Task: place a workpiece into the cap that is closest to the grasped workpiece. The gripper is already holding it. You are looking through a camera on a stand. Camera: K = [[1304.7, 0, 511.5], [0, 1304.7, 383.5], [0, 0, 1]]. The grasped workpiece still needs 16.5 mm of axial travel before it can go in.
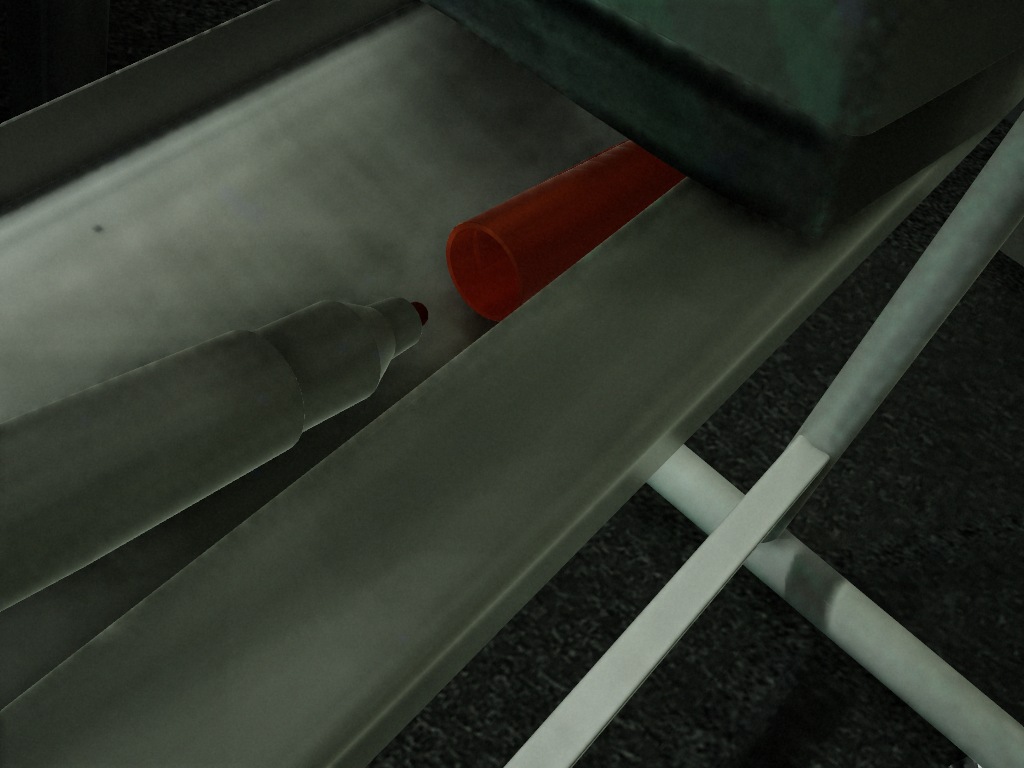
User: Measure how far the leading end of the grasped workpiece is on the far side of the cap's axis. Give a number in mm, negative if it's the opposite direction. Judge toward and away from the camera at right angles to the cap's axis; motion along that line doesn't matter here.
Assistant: -5.2

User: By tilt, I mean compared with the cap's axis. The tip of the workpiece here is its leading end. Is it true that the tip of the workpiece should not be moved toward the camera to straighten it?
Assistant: No

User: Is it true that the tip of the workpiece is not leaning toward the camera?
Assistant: Yes

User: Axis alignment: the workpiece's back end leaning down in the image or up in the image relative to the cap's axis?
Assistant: up

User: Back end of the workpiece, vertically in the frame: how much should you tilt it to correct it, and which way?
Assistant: 2°, down

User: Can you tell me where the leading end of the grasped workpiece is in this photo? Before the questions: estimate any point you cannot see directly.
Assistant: (423, 311)

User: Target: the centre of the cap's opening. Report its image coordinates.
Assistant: (483, 272)

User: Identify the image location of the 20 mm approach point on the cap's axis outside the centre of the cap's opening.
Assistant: (384, 327)

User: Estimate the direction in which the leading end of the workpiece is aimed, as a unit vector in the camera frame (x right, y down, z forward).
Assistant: [0.61, -0.36, 0.70]

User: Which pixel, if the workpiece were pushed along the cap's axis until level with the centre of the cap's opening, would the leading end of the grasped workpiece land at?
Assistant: (505, 265)

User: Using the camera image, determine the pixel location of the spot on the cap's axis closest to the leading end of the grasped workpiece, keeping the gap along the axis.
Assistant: (402, 317)
